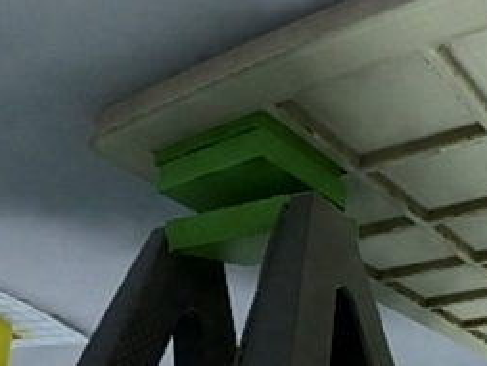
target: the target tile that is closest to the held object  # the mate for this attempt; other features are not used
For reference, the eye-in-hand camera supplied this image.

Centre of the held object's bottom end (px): (263, 220)
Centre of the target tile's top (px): (251, 201)
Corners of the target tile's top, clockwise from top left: (153, 192), (261, 154), (348, 211), (244, 237)
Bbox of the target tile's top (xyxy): [153, 154, 348, 237]
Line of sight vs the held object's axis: 77°
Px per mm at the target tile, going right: 5.5
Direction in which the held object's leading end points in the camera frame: [-0.07, -0.98, 0.17]
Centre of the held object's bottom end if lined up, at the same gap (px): (249, 223)
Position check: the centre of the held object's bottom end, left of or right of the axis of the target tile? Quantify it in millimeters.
2.4 mm right
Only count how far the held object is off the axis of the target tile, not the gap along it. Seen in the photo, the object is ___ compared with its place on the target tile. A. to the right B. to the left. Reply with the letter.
A
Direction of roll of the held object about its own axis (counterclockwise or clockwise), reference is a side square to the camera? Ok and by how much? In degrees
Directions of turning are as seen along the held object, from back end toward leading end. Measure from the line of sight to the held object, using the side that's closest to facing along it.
32° counterclockwise
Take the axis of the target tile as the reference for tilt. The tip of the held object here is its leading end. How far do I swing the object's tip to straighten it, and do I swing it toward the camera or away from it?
10°, away from the camera
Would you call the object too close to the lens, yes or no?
Yes
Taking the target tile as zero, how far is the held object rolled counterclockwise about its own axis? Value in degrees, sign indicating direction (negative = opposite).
-7
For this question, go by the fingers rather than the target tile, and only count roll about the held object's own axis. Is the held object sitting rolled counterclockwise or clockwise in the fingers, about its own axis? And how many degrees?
2° clockwise
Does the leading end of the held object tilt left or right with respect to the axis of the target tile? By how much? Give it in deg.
7° left
